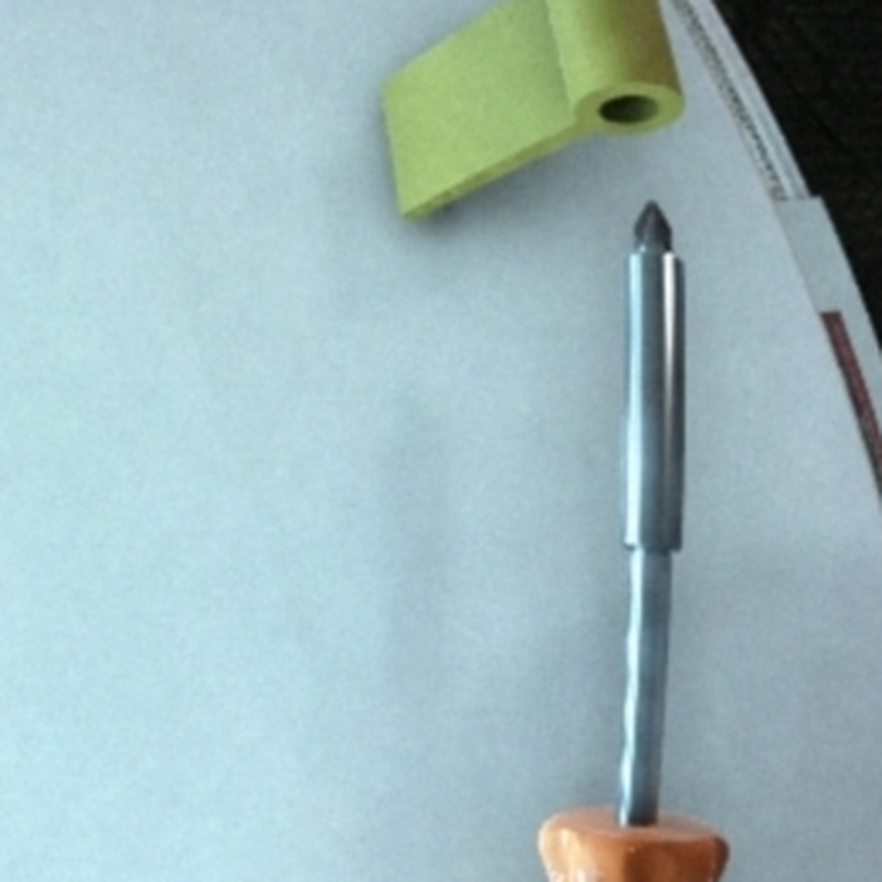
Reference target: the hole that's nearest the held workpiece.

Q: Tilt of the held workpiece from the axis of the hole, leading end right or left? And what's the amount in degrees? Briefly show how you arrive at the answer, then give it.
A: Leading end at [652, 201]
50 mm back along its center line: [652, 493]
If it were straight, that would be at [697, 493]
The difference has a component of 44.9 px left
At about 6.63 px/mm, that's 44.9 / 6.63 = 6.8 mm
Its back end leans asin(6.8 / 50) = 8° that way, so its leading end points right
Answer: right, 8°

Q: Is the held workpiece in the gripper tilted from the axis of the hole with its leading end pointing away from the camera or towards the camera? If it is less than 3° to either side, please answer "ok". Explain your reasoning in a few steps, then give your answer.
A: If it were straight, the held workpiece would be seen about 64° from end-on
It's seen about 65° from end-on
Its back end leans 65 - 64 = 1° away from the camera, so its leading end points towards the camera
Answer: ok
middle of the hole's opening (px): [629, 109]
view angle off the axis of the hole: 58°
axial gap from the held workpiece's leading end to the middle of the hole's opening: 19.1 mm
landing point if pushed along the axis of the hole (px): [632, 107]
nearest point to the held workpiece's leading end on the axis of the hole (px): [649, 203]
